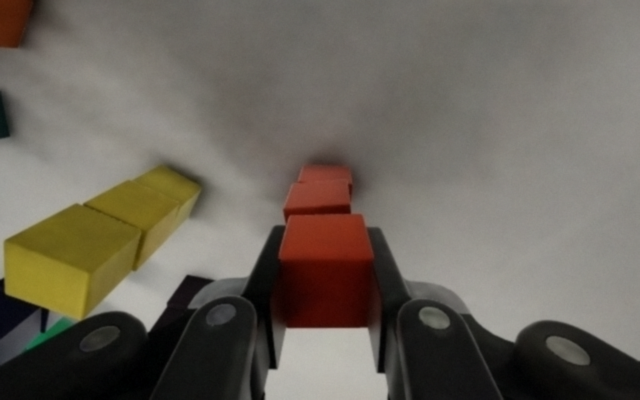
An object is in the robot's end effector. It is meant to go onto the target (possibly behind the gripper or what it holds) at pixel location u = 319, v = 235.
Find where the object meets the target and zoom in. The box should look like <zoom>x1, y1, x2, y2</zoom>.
<zoom>200, 150, 390, 340</zoom>
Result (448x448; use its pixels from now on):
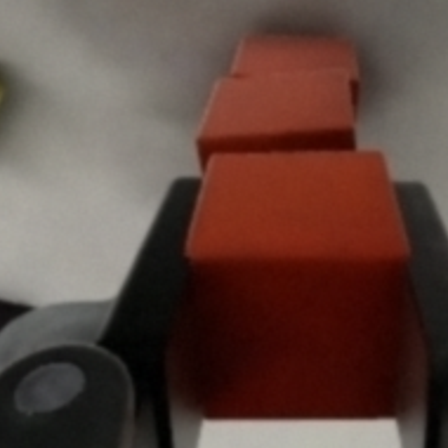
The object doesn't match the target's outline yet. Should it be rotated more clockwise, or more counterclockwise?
It should be rotated more counterclockwise.
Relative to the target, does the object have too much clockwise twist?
Yes.
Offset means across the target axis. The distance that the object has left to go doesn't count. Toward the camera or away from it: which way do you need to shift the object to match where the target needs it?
Away
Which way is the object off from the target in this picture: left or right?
right
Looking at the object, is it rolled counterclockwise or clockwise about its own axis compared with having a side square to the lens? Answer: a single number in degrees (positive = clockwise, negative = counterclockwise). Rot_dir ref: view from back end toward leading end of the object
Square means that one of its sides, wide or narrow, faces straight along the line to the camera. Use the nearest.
-2
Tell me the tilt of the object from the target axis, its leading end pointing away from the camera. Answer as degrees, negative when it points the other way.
2
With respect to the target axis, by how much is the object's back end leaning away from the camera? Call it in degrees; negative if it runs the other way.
-2
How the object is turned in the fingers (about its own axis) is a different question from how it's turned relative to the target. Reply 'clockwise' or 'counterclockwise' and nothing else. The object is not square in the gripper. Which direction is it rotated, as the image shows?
counterclockwise
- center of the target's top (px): x=282, y=201
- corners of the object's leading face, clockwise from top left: x=209, y=152, x=383, y=148, x=380, y=288, x=223, y=290
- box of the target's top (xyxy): [193, 126, 364, 266]
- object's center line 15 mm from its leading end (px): x=298, y=286
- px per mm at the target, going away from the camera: 5.0
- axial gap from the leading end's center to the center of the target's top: 7.1 mm
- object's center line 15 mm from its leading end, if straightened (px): x=296, y=290
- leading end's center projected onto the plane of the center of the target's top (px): x=300, y=198
